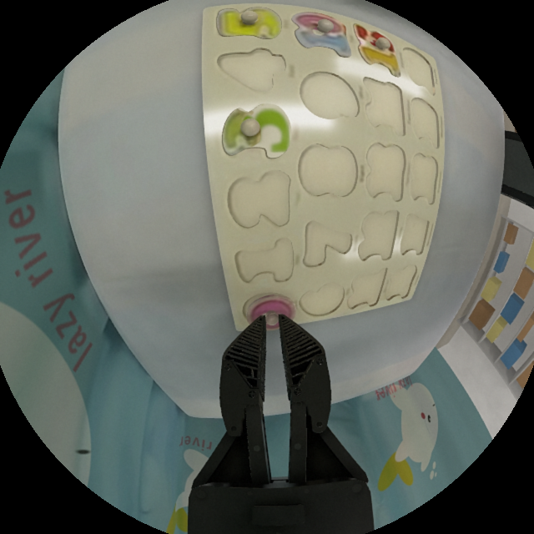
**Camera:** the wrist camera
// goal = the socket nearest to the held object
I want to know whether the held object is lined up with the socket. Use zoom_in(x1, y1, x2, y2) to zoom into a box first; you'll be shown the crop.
zoom_in(200, 270, 320, 390)
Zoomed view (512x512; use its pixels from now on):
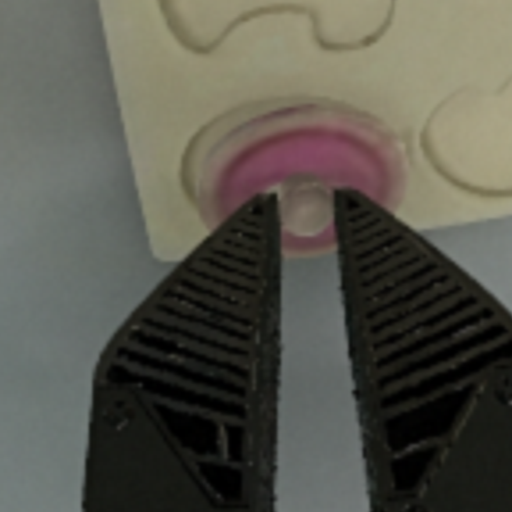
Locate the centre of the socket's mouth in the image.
[284, 169]
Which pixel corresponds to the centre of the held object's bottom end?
[303, 184]
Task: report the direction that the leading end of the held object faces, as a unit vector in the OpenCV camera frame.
[-0.14, -0.44, 0.89]
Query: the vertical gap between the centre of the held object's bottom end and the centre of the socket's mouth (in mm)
5.3
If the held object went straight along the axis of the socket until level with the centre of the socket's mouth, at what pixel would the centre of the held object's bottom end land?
[299, 167]
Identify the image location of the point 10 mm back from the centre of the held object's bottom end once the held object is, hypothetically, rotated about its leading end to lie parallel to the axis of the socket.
[309, 217]
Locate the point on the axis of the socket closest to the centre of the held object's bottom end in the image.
[287, 186]
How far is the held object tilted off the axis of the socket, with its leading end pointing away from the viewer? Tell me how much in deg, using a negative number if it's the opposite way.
3
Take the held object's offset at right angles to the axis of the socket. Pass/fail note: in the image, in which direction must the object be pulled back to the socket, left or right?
Left
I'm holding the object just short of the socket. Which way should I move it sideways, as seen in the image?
Left.
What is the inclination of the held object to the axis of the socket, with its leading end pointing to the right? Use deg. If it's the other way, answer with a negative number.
-2
